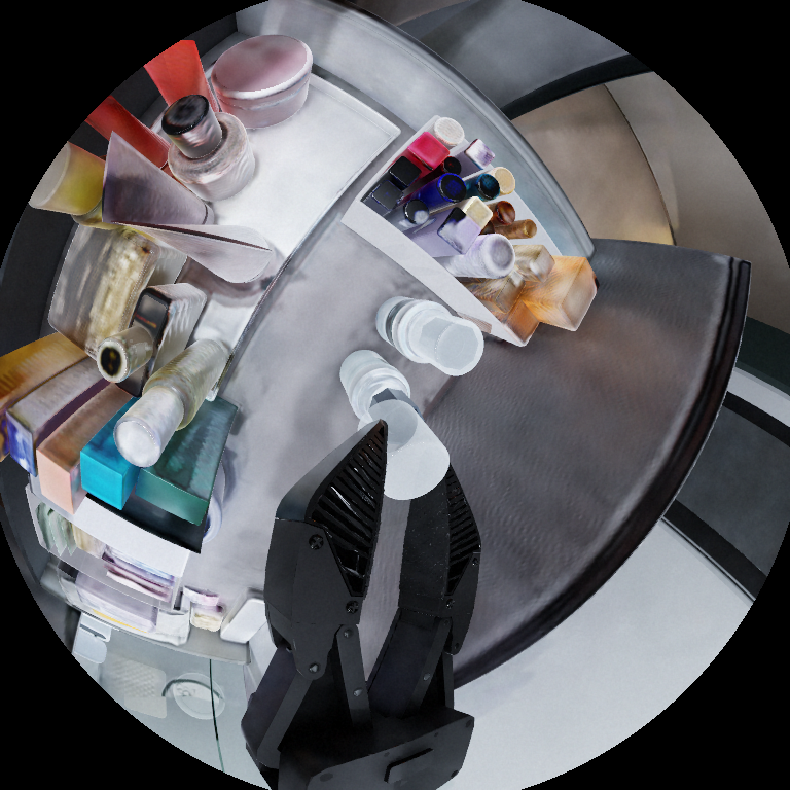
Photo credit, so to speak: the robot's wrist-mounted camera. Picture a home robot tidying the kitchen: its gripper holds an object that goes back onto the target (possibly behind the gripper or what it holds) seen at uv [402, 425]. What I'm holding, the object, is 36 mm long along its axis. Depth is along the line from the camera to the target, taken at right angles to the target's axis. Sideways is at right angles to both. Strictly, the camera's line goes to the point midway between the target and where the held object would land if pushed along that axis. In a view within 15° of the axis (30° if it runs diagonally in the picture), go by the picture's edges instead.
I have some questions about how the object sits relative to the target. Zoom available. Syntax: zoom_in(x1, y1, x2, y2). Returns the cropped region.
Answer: zoom_in(290, 350, 450, 510)
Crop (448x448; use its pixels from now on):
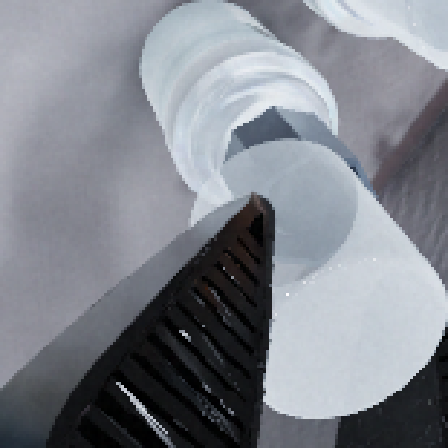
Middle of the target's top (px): (315, 212)
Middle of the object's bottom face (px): (276, 218)
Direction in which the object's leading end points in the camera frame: [-0.33, -0.43, 0.84]
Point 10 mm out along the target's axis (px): (334, 237)
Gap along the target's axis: 9.5 mm
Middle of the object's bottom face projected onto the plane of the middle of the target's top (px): (260, 194)

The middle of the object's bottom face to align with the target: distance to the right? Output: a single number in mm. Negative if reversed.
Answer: +6.7

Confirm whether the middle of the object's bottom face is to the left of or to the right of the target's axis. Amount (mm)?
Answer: Left, 6.7 mm

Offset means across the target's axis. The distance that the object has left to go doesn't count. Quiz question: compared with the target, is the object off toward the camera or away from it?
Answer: Toward it

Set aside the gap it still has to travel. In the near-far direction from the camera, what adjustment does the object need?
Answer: Move it farther from the camera.

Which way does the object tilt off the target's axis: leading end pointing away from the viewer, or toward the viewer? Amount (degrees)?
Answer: Toward, 2 deg

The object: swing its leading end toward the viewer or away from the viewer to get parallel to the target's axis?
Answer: Away
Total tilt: 3 deg
